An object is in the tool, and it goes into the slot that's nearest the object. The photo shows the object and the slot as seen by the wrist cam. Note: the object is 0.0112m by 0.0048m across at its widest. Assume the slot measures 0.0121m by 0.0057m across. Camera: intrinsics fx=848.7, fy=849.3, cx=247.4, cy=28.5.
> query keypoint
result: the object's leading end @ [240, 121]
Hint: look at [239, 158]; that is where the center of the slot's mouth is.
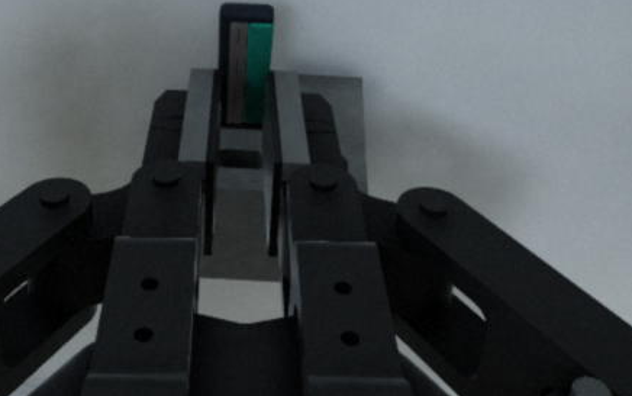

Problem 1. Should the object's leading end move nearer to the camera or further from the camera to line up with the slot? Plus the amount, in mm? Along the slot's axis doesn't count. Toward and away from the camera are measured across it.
4 mm further
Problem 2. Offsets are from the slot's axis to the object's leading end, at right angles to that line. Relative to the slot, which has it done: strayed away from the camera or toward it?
toward
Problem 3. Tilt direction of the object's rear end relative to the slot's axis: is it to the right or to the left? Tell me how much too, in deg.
1° right
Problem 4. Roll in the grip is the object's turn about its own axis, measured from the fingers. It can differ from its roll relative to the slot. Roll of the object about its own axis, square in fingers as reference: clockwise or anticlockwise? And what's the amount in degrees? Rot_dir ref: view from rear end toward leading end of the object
1° clockwise
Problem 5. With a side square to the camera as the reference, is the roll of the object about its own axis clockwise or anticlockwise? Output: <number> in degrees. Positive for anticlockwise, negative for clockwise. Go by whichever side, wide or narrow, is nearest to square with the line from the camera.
1
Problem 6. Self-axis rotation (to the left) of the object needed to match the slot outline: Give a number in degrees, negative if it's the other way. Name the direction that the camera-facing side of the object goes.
1
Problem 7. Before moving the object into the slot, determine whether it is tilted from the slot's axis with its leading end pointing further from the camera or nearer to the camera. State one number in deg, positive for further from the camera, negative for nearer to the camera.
1
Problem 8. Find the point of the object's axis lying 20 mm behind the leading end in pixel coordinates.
[243, 67]
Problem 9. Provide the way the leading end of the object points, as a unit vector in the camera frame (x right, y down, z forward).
[-0.04, 0.67, 0.74]
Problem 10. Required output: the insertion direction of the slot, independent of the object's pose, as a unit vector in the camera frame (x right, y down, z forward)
[-0.02, 0.68, 0.73]
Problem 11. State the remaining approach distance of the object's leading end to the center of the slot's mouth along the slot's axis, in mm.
21 mm
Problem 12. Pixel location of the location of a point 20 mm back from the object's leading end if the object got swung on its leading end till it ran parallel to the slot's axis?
[242, 66]
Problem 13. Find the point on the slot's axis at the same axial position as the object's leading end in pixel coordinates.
[240, 107]
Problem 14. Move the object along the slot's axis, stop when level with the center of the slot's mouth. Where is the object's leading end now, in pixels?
[239, 172]
